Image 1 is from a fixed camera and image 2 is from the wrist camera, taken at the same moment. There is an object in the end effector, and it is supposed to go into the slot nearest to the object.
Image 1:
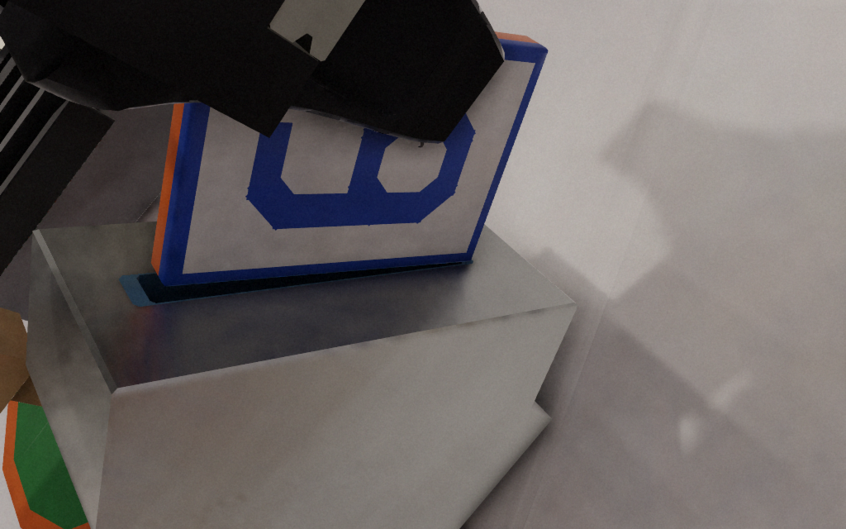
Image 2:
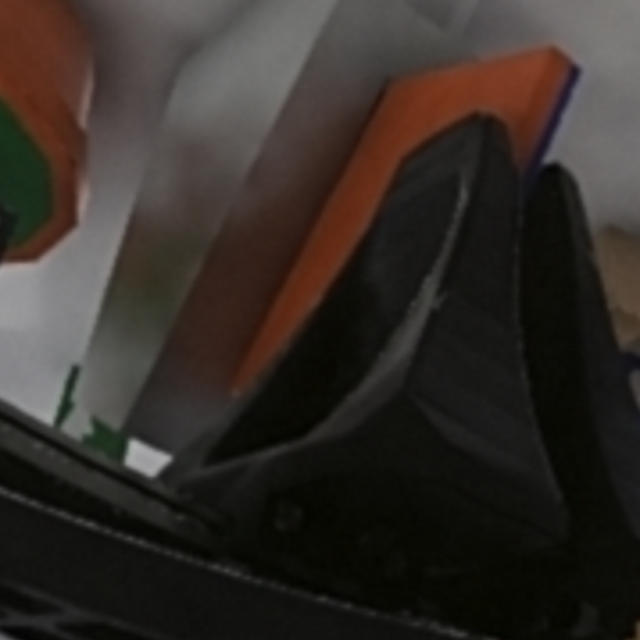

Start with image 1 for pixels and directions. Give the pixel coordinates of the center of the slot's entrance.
(318, 268)
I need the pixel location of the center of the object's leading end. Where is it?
(328, 263)
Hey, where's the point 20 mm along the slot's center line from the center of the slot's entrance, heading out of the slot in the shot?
(341, 181)
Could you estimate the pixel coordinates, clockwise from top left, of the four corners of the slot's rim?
(134, 275), (442, 243), (464, 263), (151, 303)
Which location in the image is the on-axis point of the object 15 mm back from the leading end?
(345, 199)
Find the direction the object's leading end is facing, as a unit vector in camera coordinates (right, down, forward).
[-0.28, 0.83, 0.48]
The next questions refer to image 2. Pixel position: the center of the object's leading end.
(328, 238)
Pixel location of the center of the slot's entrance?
(325, 253)
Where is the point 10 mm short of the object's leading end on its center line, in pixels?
(354, 239)
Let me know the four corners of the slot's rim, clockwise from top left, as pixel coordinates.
(382, 87), (414, 109), (266, 427), (228, 409)
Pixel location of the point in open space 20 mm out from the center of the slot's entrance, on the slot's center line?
(380, 256)
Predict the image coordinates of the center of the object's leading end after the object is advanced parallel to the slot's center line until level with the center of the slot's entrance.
(327, 238)
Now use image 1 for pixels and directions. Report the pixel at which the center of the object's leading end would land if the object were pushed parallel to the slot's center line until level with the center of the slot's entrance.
(328, 264)
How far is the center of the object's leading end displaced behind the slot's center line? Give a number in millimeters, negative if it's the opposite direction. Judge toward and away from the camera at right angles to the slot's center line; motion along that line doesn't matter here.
2.4
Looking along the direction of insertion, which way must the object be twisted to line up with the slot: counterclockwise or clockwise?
counterclockwise
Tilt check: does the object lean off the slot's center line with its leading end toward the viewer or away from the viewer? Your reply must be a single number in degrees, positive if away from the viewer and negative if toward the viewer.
-0.5
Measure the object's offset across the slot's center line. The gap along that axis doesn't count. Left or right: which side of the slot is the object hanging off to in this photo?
right
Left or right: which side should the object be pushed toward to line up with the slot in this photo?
left
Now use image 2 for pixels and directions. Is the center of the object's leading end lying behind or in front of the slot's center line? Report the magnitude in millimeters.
0.3 mm behind
